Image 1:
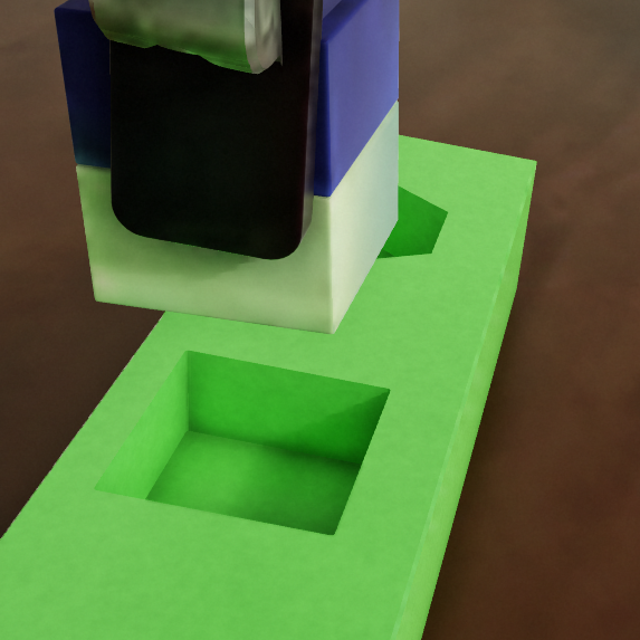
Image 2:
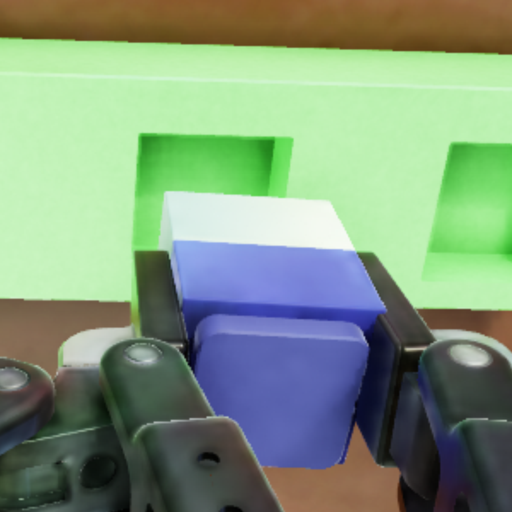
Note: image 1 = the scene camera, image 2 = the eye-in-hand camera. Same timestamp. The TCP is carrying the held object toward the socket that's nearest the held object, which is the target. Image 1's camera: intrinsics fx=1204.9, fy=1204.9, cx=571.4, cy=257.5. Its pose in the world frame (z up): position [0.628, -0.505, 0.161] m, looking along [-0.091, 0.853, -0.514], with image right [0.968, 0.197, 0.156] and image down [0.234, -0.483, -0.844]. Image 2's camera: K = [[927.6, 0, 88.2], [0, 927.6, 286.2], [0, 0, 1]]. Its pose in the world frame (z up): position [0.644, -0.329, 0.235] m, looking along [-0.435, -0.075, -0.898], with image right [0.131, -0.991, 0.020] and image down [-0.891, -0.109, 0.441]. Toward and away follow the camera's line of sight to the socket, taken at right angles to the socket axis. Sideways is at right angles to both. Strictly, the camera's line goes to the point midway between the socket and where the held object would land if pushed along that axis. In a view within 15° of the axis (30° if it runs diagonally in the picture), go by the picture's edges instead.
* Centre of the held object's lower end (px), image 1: (257, 258)
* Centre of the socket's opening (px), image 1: (253, 435)
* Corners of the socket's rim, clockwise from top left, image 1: (185, 349), (391, 389), (333, 536), (92, 489)
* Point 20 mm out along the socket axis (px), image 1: (256, 329)
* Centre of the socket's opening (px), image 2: (209, 208)
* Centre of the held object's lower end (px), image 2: (235, 267)
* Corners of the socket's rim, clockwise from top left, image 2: (138, 132), (294, 137), (274, 277), (129, 274)
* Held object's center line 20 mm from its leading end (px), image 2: (250, 322)
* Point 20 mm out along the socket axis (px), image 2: (222, 242)
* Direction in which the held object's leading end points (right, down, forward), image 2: [0.00, -0.51, 0.86]
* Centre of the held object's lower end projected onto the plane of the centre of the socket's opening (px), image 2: (212, 207)
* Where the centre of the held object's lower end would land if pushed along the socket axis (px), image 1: (252, 438)

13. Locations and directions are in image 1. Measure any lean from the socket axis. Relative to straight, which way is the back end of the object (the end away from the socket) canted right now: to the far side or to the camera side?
Far side

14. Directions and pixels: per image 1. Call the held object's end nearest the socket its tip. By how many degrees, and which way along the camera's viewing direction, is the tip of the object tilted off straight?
2.2° toward the camera

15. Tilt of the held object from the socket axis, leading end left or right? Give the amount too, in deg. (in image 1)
Right, 4.2°

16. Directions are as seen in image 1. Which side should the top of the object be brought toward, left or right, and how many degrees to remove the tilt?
Right, 4.2°

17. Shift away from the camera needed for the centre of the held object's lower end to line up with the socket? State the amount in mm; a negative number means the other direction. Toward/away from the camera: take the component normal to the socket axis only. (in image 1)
+0.7

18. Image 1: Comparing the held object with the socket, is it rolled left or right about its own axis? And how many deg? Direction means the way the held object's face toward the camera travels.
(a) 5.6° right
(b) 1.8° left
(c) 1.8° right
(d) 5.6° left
b
